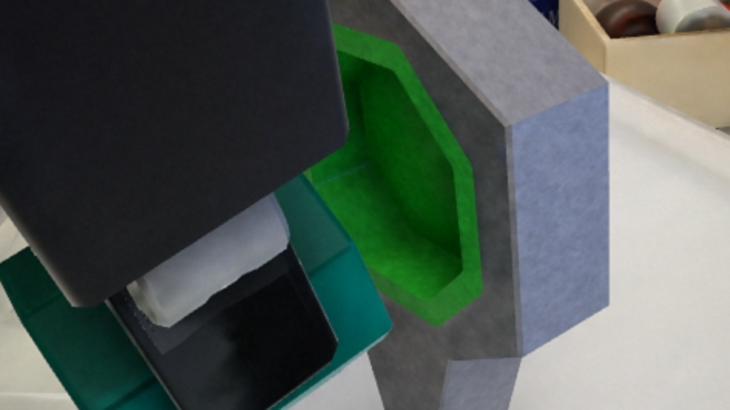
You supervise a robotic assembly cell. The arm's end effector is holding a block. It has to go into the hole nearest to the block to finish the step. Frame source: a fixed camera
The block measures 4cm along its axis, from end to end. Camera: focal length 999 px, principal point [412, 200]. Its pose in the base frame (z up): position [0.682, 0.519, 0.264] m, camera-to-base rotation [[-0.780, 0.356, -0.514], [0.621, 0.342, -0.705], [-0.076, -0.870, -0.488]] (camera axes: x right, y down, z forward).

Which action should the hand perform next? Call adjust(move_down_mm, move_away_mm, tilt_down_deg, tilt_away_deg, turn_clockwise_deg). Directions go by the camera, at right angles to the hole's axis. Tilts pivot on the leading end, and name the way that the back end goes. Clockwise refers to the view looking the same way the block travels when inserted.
adjust(-3.6, -3.4, -10, -12, 0)
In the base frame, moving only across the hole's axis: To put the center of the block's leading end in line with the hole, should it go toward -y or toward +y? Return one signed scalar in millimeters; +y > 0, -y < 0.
0.8
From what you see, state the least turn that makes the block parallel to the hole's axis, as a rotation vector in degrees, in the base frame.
[0, -15, 5]
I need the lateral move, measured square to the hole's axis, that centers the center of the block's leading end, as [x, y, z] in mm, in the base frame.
[0.0, 0.8, 4.9]
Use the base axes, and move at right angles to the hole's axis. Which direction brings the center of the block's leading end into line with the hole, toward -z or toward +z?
+z
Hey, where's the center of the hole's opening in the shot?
[375, 179]
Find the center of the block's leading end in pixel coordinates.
[312, 232]
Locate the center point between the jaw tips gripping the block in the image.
[203, 323]
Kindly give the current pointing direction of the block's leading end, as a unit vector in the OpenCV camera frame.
[0.78, -0.54, 0.32]
